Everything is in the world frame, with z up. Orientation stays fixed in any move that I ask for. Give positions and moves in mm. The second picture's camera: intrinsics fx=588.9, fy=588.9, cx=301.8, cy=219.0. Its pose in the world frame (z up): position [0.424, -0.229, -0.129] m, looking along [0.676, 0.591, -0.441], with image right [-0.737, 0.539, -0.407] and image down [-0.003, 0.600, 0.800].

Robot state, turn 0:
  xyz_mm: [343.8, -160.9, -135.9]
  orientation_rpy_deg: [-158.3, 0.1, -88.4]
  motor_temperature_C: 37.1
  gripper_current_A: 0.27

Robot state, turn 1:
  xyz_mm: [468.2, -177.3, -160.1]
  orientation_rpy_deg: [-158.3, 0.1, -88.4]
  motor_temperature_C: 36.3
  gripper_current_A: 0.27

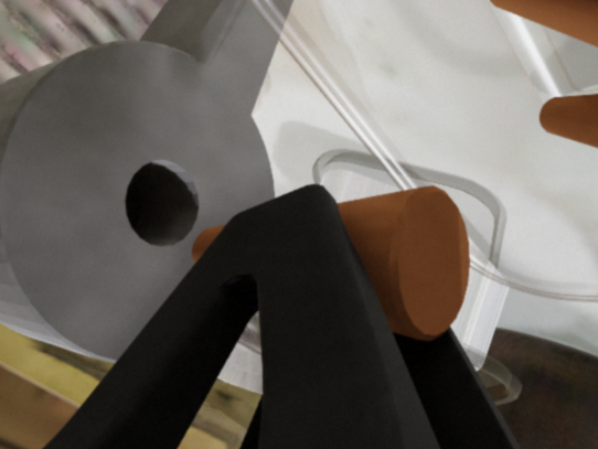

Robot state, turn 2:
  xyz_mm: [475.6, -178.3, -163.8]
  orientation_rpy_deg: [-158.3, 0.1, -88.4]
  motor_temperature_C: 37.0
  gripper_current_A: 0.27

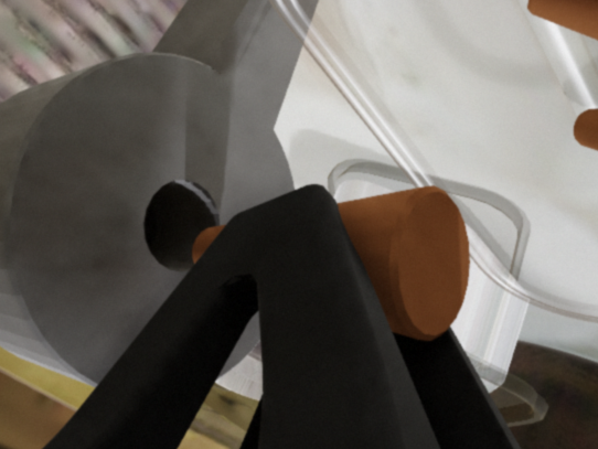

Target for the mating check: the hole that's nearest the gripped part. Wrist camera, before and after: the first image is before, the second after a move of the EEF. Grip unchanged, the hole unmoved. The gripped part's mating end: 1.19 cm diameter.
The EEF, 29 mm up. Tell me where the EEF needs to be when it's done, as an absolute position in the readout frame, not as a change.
[475.6, -178.3, -134.8]
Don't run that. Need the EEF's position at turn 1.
[468.2, -177.3, -160.1]
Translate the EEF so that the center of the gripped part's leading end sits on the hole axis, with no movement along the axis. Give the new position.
[475.6, -183.2, -165.2]
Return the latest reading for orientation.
[-158.3, 0.1, -88.4]
